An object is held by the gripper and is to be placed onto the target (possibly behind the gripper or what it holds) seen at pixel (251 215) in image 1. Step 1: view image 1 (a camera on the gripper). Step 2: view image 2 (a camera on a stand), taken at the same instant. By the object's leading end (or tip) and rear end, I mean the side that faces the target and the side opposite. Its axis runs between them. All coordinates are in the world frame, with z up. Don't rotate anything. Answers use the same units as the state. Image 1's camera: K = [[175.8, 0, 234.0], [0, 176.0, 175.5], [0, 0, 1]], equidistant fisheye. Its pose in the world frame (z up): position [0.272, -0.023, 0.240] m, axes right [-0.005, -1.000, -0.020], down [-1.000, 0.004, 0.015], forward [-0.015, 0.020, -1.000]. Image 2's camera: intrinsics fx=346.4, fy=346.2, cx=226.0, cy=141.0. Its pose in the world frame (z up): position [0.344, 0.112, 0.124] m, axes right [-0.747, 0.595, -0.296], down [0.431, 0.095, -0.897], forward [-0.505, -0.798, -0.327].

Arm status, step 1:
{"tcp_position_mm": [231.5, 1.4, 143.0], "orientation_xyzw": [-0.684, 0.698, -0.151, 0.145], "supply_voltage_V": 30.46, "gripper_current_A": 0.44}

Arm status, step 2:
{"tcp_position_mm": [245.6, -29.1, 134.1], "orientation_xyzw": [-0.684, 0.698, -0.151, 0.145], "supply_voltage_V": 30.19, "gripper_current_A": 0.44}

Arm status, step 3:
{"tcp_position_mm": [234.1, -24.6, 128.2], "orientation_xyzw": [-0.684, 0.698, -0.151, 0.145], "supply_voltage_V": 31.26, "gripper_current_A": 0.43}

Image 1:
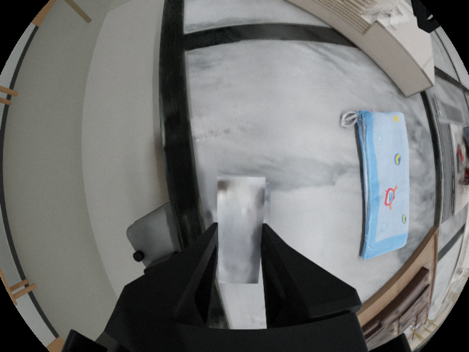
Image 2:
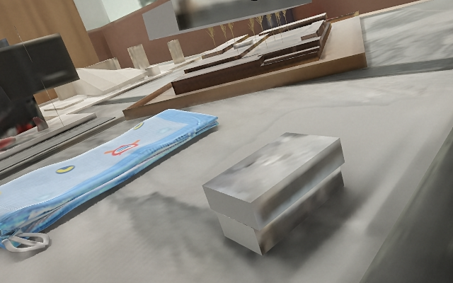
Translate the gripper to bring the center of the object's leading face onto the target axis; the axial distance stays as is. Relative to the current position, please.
[-9.1, -14.6, 0.0]

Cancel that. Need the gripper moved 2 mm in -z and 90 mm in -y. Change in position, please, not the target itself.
[0.0, -90.0, -2.0]

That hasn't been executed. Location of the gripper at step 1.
[231.5, 1.4, 143.0]

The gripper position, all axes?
[234.1, -24.6, 128.2]
